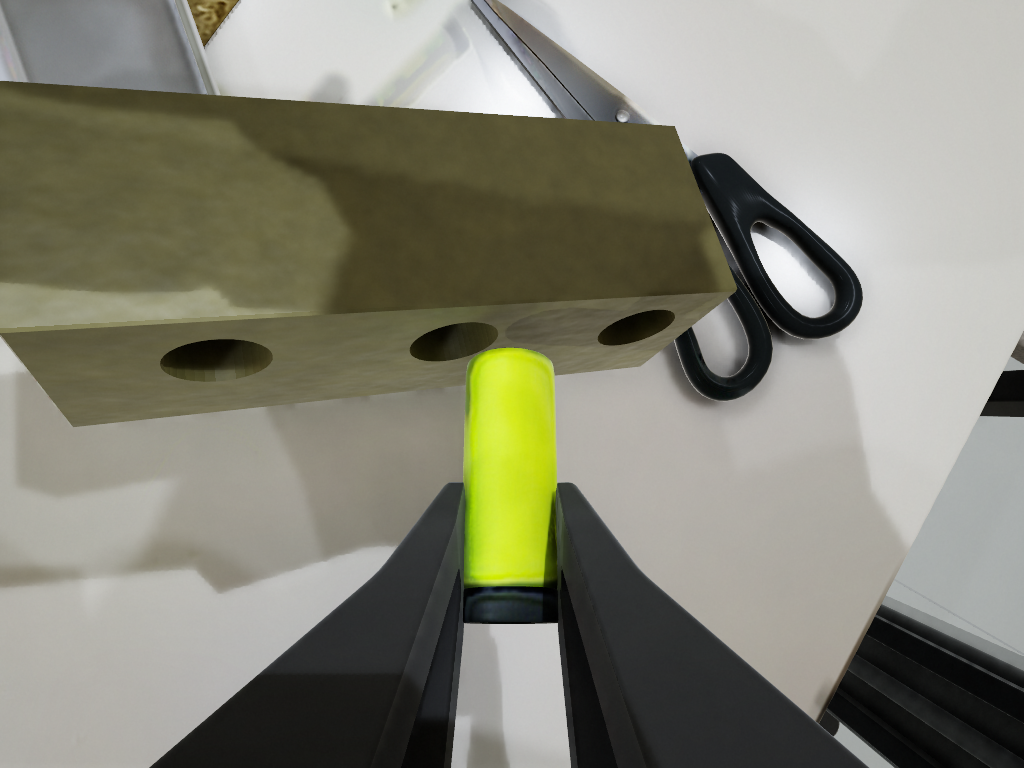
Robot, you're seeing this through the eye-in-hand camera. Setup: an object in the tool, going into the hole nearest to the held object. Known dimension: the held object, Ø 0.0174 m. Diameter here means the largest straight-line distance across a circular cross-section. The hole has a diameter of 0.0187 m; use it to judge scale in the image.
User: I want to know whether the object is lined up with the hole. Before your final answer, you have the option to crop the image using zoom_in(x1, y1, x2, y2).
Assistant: zoom_in(340, 200, 870, 730)
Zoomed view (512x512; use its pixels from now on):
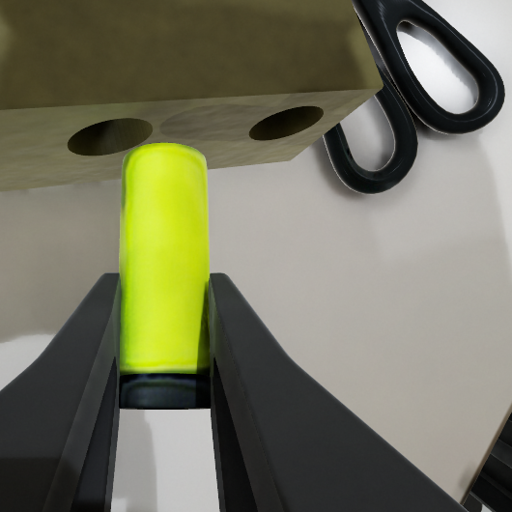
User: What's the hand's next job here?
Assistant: Swing the object's back end 13.3 degrees right and 3.4 degrees to the far side, pivoting on its leading end. Move the object 1.0 cm left and 0.4 cm to the far side. Then slide it straight in.
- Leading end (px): (164, 157)
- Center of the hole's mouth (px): (110, 138)
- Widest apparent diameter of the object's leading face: 83 px
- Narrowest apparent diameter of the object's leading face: 33 px
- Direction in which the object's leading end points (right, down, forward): [0.00, -0.93, 0.36]
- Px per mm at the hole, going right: 4.7
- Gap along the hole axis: 0.9 cm
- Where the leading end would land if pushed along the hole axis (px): (154, 119)
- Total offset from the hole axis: 1.1 cm
